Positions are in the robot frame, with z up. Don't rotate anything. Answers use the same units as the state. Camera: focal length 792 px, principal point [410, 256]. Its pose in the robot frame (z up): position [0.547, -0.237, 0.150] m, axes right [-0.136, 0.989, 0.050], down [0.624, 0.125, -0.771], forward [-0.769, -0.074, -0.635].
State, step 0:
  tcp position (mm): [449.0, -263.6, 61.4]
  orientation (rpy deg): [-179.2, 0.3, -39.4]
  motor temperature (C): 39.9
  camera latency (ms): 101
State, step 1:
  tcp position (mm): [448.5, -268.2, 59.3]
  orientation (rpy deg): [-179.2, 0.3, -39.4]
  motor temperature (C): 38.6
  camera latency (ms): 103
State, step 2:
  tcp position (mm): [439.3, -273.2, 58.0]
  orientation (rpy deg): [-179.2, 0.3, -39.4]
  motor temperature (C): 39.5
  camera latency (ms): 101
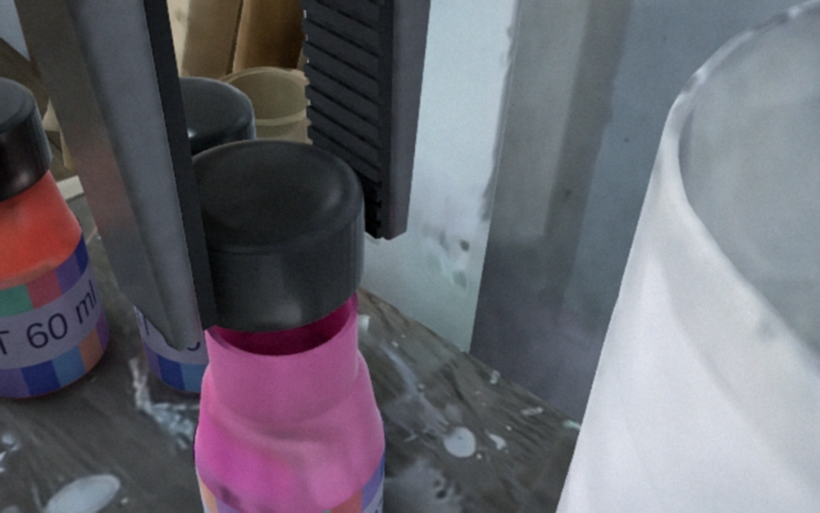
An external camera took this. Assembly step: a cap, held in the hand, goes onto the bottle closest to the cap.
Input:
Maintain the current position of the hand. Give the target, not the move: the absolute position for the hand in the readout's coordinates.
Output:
[439.3, -273.2, 58.0]
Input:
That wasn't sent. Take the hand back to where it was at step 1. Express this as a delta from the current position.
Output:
[9.2, 5.0, 1.3]
